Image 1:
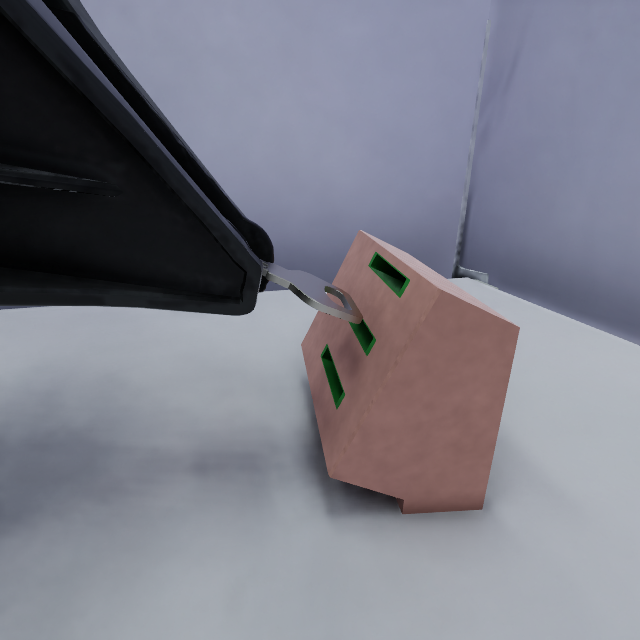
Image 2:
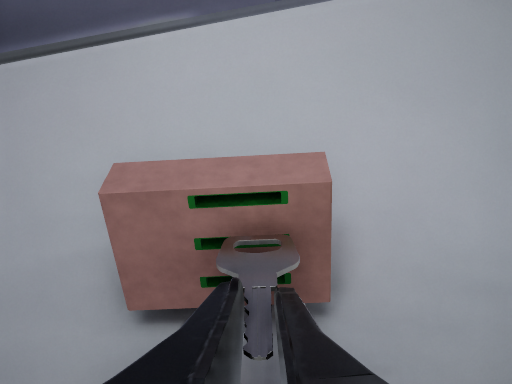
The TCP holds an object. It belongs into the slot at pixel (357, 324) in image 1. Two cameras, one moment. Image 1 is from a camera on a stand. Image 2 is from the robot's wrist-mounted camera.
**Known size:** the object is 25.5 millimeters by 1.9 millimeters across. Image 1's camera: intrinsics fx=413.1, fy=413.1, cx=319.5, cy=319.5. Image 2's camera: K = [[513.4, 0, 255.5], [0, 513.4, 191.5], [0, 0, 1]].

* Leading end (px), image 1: [355, 308]
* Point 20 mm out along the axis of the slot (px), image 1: [294, 297]
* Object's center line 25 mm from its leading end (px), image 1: [268, 270]
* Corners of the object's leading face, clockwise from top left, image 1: [349, 293], [366, 320], [362, 326], [346, 298]
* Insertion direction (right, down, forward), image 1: [0.89, 0.37, 0.27]
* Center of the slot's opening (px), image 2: [241, 242]
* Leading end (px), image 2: [257, 237]
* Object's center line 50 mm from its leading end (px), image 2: [257, 357]
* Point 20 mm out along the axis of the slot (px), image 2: [239, 280]
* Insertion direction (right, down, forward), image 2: [0.01, -0.51, 0.86]
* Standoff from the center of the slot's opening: 5 mm
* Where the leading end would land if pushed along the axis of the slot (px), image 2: [257, 228]
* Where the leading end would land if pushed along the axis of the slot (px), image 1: [371, 315]
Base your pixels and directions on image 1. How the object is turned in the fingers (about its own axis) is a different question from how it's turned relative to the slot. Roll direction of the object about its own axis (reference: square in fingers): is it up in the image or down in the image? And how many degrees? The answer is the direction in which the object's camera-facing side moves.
0 deg
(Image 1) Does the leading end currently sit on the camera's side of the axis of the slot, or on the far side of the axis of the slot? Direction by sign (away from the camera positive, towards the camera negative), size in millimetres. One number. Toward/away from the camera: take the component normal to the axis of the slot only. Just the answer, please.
-7
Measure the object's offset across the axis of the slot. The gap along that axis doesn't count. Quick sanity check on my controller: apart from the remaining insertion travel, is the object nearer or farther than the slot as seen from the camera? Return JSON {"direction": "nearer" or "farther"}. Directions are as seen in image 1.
{"direction": "nearer"}
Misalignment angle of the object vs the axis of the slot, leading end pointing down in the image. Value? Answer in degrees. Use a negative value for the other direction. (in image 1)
0
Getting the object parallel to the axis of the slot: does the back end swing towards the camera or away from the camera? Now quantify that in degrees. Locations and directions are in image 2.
0 deg
